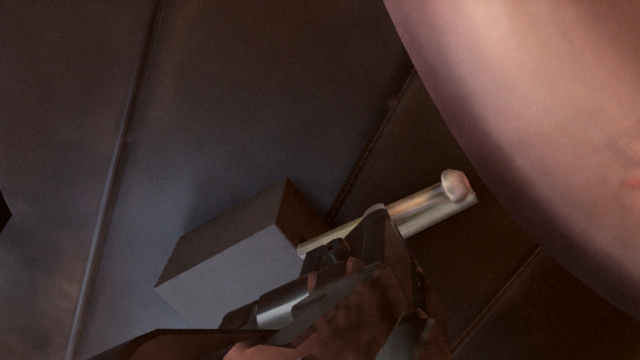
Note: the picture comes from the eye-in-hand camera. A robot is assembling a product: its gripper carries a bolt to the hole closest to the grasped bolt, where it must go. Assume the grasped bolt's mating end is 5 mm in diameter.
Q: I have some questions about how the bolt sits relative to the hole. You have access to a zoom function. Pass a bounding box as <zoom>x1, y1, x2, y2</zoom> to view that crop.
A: <zoom>260, 190, 380, 310</zoom>
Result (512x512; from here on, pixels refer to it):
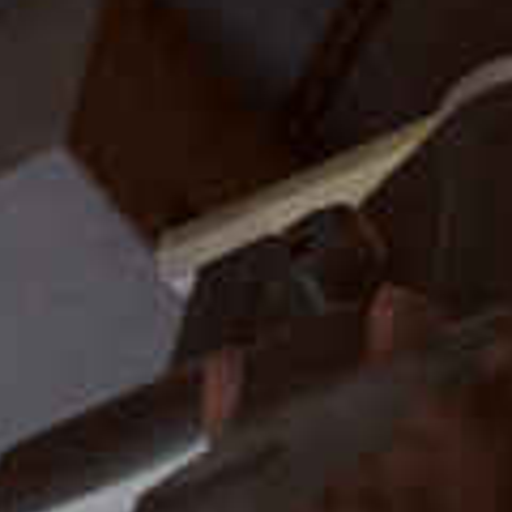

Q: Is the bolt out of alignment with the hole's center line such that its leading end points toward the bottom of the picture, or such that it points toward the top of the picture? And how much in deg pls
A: 3 degrees up

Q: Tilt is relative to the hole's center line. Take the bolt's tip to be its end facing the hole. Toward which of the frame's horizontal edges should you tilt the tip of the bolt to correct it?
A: Toward the bottom edge

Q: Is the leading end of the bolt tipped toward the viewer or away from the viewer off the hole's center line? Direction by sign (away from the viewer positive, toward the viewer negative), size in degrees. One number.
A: 5

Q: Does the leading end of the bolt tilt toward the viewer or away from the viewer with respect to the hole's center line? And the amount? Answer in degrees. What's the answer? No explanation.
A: 5 degrees away

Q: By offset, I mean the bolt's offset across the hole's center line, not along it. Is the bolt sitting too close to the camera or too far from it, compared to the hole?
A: Too close

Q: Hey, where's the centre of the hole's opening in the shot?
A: (192, 233)

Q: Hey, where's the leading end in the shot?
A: (174, 267)

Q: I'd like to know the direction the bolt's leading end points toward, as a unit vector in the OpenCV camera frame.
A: [-0.81, 0.40, 0.42]

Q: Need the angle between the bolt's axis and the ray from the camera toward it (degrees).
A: 60

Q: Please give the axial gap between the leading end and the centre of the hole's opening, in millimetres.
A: 1.4

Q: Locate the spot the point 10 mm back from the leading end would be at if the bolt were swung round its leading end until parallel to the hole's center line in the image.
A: (290, 209)

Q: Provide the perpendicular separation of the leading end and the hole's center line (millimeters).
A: 8.4
